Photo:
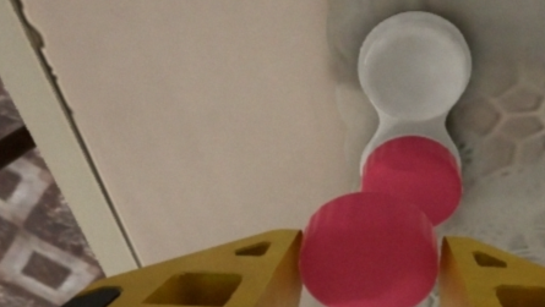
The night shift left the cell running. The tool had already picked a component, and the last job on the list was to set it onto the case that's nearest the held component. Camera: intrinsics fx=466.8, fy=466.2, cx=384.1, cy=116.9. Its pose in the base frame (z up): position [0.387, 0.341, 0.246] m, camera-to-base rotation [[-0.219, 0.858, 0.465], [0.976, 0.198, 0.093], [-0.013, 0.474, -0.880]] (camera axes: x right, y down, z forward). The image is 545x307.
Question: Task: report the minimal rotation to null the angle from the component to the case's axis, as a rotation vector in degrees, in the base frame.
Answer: [0, 0, 0]
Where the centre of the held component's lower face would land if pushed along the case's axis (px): x=375, y=155
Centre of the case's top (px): x=415, y=77
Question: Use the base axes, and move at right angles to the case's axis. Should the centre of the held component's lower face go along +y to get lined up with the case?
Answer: Yes
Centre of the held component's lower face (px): x=370, y=244
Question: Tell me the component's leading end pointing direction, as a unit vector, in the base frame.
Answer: [0.00, 0.01, -1.00]
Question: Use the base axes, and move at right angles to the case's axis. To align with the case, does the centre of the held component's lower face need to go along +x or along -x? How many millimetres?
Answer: 25.5 mm -x
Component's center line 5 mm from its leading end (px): x=369, y=261
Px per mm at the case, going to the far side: 3.6
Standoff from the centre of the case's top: 34.7 mm
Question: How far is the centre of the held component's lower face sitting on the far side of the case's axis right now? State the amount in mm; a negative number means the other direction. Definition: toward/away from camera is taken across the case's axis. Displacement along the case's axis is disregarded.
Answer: 23.5
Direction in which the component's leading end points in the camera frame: [0.02, -0.47, 0.88]
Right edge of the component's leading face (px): x=437, y=244
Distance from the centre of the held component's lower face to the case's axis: 25.9 mm
